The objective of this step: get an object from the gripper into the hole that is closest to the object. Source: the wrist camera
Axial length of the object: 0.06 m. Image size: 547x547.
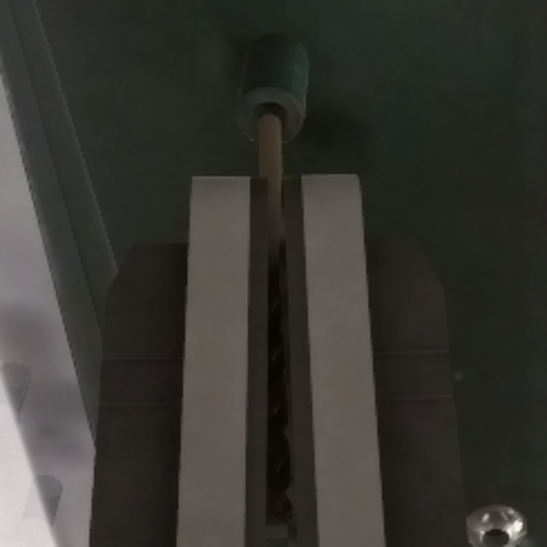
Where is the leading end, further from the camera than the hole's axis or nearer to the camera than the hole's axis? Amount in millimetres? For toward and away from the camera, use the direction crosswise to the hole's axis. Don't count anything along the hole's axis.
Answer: 1.6 mm nearer

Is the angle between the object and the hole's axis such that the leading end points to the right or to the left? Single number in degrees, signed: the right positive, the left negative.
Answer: -5

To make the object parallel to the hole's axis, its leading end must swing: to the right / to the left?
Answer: right

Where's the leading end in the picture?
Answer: (269, 122)

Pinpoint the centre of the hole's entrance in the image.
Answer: (269, 118)

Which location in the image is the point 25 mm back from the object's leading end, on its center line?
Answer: (273, 254)

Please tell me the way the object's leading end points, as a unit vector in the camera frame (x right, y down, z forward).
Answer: [-0.08, -0.57, 0.82]

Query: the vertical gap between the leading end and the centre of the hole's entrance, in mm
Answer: 3.5

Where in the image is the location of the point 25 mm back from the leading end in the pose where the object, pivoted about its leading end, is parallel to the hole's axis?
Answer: (252, 252)

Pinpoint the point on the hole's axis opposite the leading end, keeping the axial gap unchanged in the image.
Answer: (267, 134)

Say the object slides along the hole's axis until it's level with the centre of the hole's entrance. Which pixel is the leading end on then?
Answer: (271, 106)
